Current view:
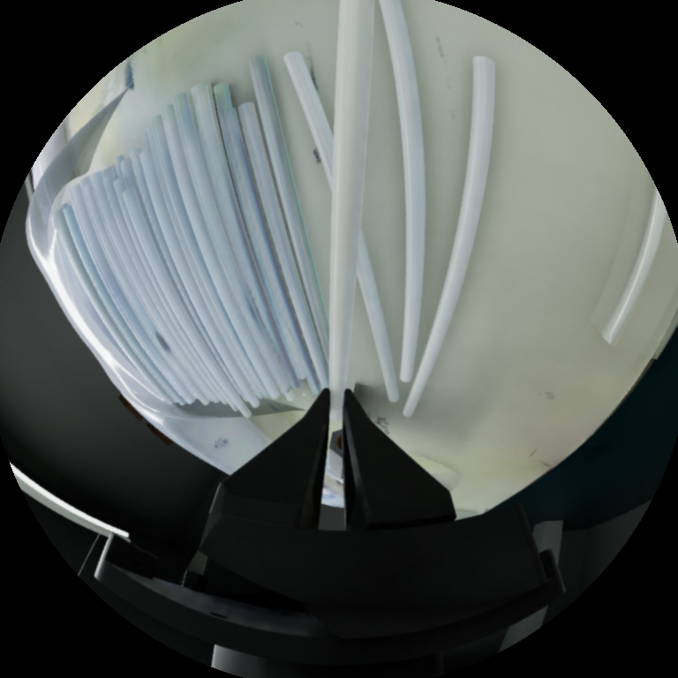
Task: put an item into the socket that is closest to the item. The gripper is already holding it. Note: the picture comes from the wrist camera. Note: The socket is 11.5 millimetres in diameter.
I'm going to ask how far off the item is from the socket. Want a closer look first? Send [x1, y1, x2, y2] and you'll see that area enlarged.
[290, 380, 390, 480]
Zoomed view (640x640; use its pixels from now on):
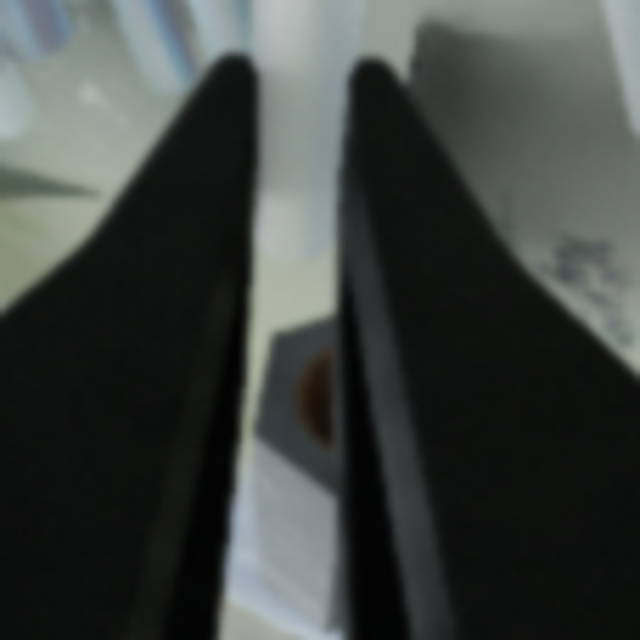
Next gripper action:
Shift the item 7.1 mm to the right and 5.5 mm toward the viewer. Then push it straight in.
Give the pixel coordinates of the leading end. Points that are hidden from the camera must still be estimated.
[294, 225]
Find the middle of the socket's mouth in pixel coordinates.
[359, 398]
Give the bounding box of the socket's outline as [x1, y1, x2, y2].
[302, 346, 417, 451]
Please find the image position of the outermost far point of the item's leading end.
[297, 186]
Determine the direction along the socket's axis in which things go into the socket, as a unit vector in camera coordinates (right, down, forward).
[-0.02, 0.72, 0.70]
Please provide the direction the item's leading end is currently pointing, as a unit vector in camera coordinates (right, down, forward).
[-0.04, 0.71, 0.70]
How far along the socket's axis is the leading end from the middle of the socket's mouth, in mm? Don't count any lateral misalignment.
26.2 mm
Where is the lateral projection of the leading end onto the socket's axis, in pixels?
[373, 287]
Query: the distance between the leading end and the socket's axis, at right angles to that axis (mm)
9.0 mm
